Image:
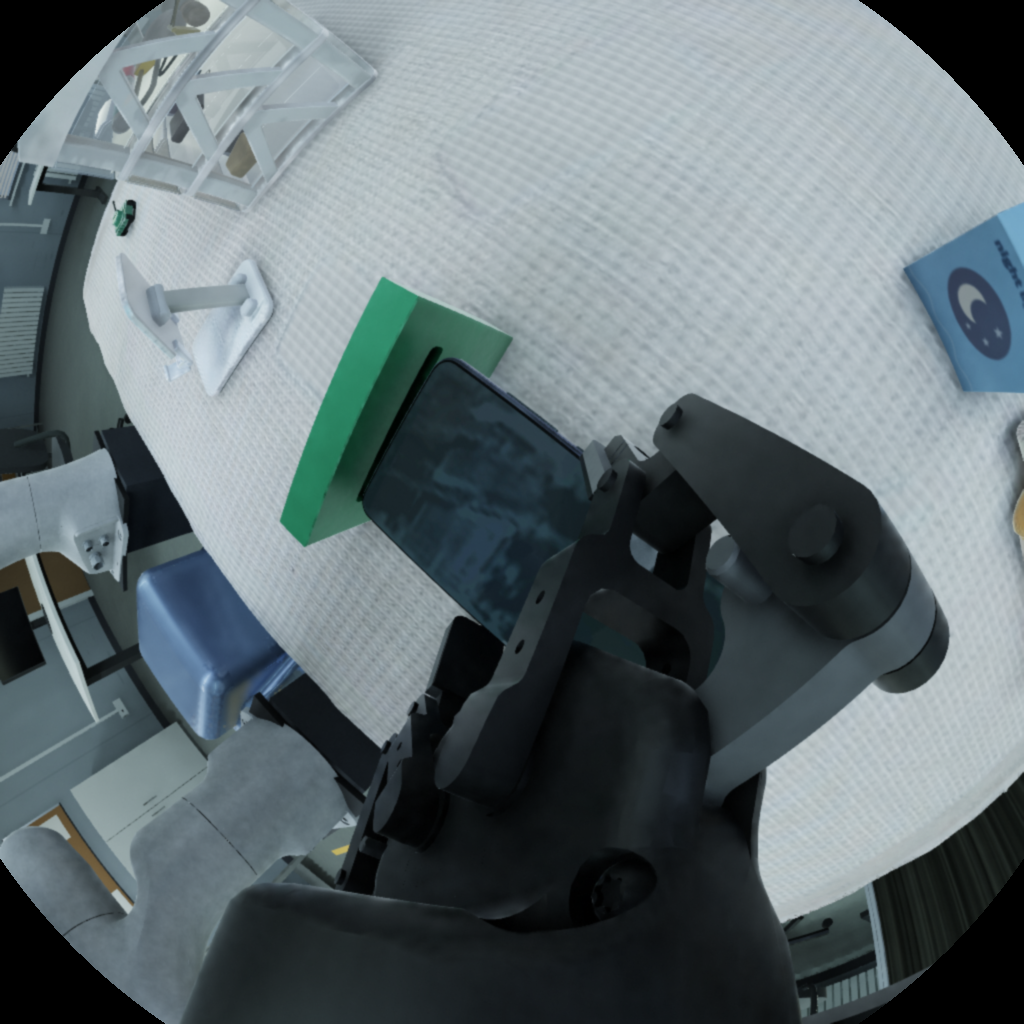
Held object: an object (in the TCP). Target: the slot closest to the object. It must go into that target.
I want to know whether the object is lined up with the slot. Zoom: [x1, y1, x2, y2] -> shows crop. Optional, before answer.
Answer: [230, 260, 630, 660]
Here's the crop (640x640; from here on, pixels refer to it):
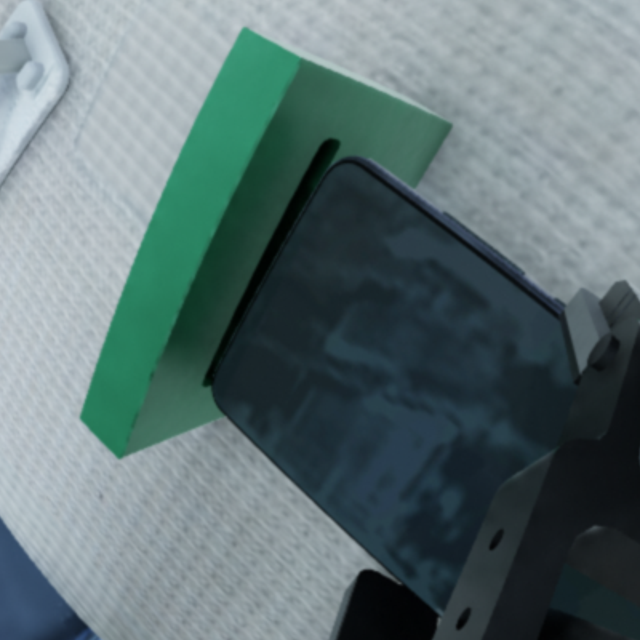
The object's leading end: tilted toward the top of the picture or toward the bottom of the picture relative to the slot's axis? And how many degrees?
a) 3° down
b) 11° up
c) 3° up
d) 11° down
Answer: c
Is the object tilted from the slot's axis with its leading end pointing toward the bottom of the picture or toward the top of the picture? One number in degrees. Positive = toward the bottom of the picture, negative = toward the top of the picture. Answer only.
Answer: -3
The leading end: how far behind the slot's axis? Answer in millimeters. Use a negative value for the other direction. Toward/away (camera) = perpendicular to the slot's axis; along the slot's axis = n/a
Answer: -7
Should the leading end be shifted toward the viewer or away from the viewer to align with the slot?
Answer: away
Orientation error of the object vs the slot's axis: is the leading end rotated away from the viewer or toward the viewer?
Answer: away
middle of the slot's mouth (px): (264, 270)
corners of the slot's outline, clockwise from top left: (324, 136), (343, 141), (219, 383), (199, 389)
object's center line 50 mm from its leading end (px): (421, 408)
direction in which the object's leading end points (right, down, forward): [-0.75, -0.64, 0.18]
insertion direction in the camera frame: [-0.79, -0.60, 0.14]
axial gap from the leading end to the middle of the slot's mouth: 6 mm
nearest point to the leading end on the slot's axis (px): (279, 281)
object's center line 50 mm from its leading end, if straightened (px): (430, 398)
